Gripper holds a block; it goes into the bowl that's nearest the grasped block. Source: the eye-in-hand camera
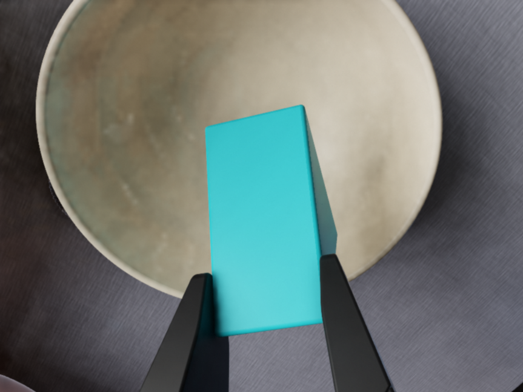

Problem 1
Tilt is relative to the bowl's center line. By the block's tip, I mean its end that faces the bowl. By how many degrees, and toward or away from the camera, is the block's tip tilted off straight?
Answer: 3 degrees, away from the camera.
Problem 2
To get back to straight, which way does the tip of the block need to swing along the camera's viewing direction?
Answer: Toward the camera
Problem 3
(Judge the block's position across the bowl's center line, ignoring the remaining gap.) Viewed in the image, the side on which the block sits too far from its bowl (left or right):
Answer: Right
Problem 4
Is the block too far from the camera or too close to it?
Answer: Too far from the camera, by 3.5 mm.
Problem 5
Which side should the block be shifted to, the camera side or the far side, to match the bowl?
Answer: The camera side, 3.5 mm.
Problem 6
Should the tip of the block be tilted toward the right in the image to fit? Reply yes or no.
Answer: no
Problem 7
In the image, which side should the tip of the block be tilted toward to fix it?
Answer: Left
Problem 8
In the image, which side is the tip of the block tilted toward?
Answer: Right
